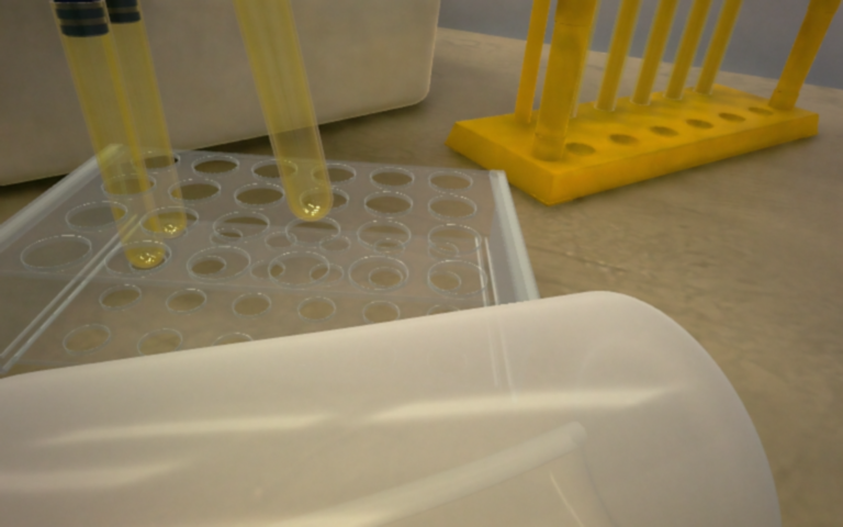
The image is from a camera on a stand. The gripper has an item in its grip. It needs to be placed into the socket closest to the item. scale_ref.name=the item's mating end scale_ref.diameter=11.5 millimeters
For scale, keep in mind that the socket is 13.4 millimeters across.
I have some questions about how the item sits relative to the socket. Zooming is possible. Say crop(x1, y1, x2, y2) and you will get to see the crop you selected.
crop(170, 50, 460, 340)
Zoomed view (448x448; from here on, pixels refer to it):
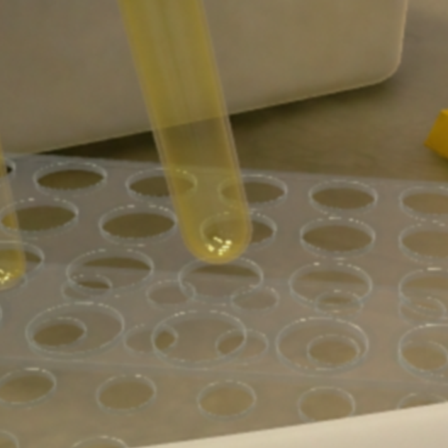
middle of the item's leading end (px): (224, 260)
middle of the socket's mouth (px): (220, 275)
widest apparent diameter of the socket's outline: 82 px
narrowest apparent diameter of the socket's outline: 39 px
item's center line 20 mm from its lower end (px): (196, 145)
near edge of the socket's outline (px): (221, 296)
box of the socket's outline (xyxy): [179, 256, 261, 296]
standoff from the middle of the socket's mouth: 3 mm
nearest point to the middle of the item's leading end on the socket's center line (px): (220, 260)
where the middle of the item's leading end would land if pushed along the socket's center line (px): (225, 275)
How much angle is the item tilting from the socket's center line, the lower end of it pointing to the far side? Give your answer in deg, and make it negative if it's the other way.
-4
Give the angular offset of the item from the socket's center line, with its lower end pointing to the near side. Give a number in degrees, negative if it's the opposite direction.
4
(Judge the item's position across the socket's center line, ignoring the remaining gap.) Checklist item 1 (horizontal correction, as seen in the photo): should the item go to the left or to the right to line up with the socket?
Left
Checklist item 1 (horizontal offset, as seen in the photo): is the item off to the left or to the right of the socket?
Right
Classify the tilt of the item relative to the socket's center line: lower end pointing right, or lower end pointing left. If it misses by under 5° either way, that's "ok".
right
